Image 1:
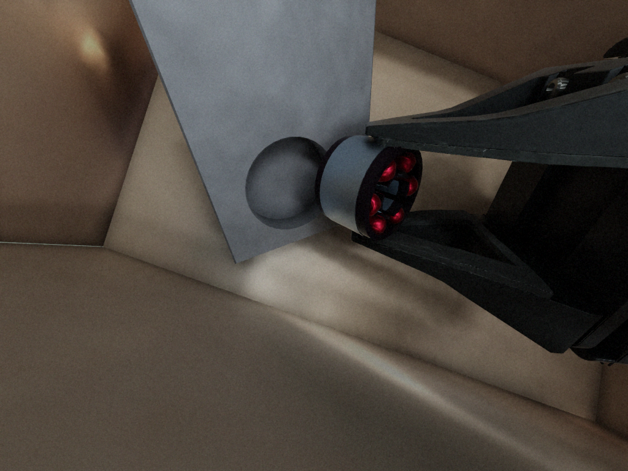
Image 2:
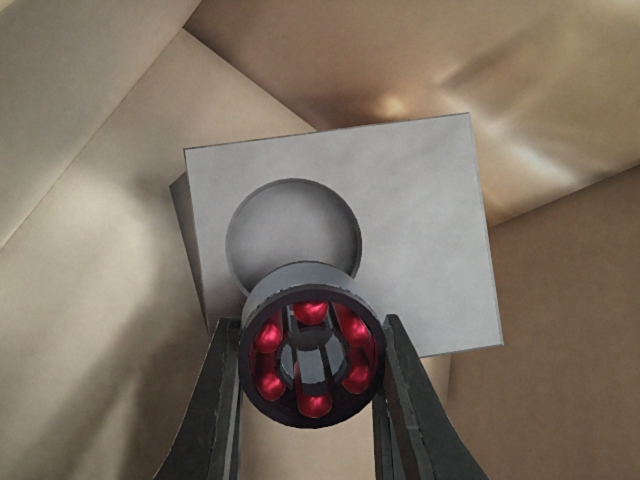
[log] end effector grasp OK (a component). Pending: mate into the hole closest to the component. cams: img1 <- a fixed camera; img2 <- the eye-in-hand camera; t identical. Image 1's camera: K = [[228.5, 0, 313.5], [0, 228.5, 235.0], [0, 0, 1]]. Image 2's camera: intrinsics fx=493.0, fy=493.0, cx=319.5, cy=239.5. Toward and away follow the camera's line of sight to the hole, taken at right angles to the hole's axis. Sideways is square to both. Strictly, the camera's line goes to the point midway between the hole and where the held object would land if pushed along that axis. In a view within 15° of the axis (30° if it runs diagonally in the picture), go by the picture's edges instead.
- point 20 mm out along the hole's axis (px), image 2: (294, 246)
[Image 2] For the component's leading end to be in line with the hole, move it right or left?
left
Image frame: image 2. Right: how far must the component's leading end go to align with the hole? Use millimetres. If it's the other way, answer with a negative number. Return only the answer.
-3.3
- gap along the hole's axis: 7.2 mm
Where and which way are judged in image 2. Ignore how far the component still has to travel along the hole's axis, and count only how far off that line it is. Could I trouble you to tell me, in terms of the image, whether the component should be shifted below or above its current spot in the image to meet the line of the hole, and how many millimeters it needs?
Above, 20.7 mm
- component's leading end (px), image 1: (345, 179)
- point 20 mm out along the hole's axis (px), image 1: (315, 207)
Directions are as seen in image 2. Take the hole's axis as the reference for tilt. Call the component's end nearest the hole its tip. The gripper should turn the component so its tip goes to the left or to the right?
So the tip goes to the right.
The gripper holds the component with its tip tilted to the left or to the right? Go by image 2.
The tip is tilted to the left.
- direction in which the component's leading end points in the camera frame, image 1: [-0.66, -0.40, 0.64]
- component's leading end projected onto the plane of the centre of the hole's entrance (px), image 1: (336, 174)
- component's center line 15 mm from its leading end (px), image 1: (374, 189)
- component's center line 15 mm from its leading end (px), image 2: (310, 344)
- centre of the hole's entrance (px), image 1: (293, 187)
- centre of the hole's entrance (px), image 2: (294, 246)
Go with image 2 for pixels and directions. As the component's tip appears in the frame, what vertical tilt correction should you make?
Tip tilted down
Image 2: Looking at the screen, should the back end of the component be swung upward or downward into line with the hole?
upward
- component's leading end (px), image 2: (306, 321)
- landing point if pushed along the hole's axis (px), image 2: (305, 317)
